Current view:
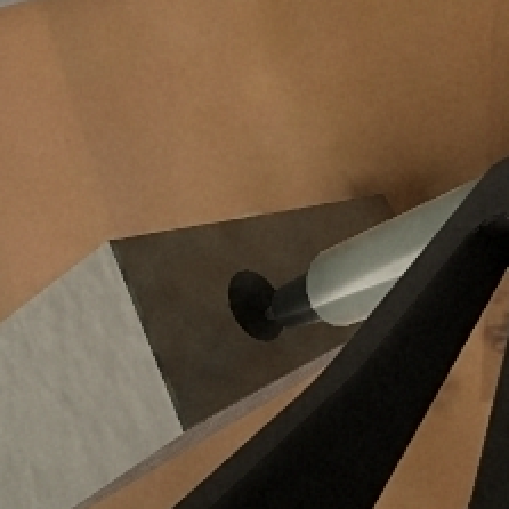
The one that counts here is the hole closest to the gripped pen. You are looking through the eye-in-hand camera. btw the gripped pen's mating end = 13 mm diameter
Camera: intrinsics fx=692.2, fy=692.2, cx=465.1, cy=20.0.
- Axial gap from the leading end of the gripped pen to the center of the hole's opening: 1 mm
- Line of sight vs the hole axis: 54°
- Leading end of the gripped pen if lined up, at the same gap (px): (262, 300)
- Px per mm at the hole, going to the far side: 3.3
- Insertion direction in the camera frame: [-0.79, 0.59, 0.18]
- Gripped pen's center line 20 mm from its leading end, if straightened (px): (345, 260)
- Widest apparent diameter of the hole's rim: 76 px
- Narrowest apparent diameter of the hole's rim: 49 px
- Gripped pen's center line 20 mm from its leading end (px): (326, 290)
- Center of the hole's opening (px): (256, 304)
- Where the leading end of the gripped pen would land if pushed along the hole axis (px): (263, 318)
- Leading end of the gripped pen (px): (268, 314)
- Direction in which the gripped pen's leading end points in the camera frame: [-0.68, 0.45, 0.58]
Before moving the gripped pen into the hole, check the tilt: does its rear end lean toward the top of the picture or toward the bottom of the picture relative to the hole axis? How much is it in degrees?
Down, 7°
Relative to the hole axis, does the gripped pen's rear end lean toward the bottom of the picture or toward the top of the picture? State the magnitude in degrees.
Down, 7°
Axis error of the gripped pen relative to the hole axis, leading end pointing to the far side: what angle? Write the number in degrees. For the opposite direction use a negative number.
24
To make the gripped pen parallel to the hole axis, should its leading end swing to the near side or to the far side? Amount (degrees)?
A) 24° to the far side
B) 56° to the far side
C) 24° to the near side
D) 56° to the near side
C
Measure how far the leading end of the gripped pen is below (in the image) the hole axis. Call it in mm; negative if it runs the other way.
3
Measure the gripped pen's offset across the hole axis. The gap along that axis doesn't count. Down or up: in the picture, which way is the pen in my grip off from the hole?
down
